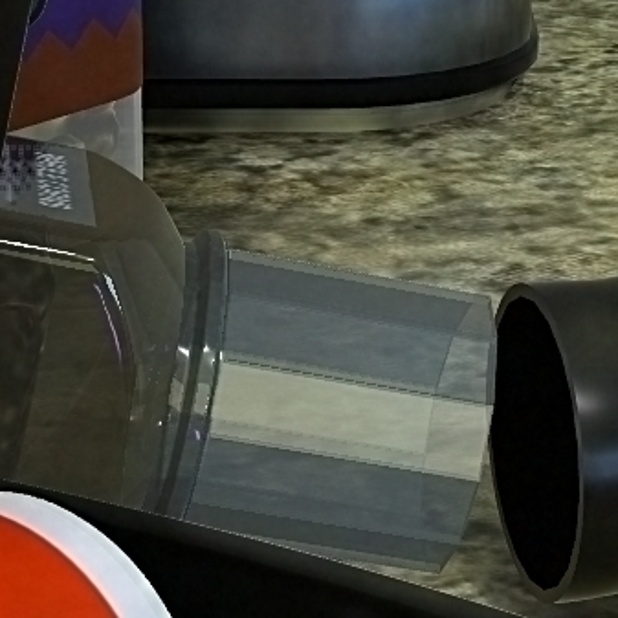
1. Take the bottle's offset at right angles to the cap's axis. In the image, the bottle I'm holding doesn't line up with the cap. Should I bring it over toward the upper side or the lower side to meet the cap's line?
lower

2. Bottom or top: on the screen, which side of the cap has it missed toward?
top

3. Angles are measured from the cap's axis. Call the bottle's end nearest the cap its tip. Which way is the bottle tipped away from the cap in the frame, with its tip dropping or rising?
dropping

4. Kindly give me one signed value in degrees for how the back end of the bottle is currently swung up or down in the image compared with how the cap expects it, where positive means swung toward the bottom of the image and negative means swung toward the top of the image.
-15°

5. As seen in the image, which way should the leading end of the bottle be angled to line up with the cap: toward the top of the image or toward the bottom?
top

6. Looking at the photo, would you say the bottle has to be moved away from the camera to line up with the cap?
Yes

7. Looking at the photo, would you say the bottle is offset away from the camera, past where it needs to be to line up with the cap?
No

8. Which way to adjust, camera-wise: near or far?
Far.

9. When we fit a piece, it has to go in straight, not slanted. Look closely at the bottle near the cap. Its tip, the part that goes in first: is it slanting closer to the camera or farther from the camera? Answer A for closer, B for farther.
A

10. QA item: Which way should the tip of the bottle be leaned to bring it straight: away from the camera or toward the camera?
The tip should be leaned 2° away from the camera.
